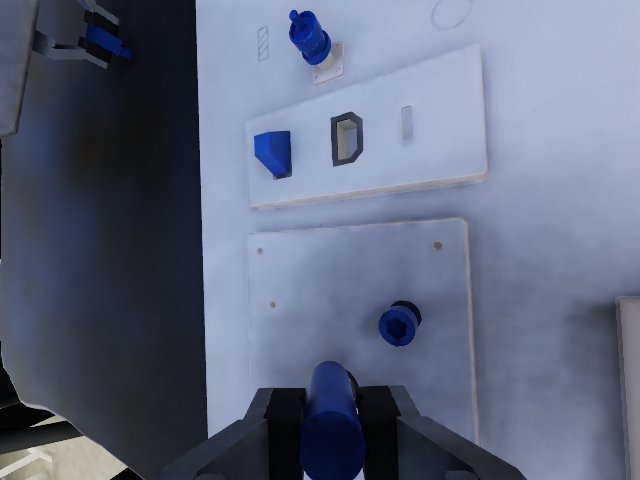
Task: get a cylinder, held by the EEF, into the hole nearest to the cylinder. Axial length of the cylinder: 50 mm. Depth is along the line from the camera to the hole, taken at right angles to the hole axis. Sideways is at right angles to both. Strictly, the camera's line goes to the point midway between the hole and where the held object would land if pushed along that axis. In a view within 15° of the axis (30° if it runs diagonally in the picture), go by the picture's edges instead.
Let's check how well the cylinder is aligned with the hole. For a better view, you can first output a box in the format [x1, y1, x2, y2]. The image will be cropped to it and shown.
[170, 220, 430, 480]
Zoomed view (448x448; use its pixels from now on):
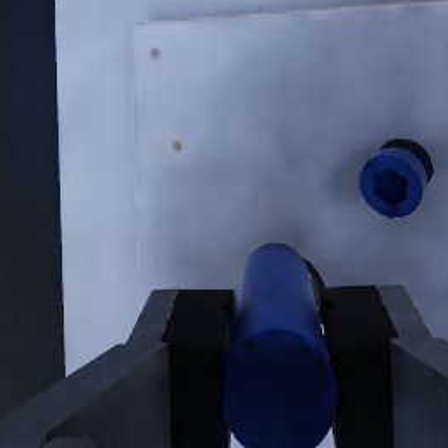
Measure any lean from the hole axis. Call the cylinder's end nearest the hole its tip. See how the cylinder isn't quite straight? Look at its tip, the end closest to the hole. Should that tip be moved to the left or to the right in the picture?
Right
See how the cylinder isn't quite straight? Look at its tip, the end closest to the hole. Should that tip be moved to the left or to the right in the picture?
Right
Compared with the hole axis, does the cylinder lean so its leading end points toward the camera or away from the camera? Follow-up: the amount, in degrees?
Away, 25°
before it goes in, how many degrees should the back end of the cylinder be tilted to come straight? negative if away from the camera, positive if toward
-25°
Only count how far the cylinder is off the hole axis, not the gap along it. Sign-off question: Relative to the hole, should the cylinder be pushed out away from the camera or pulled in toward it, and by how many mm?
Out away from the camera, 9.1 mm
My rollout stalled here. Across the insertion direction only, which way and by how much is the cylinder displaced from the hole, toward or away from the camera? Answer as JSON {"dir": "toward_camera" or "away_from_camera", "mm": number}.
{"dir": "toward_camera", "mm": 9.1}
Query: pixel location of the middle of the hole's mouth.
(290, 292)
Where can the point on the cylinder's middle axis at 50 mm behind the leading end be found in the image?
(279, 394)
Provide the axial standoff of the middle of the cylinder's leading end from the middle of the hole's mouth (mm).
12.2 mm
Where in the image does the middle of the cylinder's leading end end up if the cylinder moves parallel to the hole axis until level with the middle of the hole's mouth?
(294, 255)
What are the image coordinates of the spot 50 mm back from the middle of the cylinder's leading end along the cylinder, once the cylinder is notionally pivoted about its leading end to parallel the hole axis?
(132, 440)
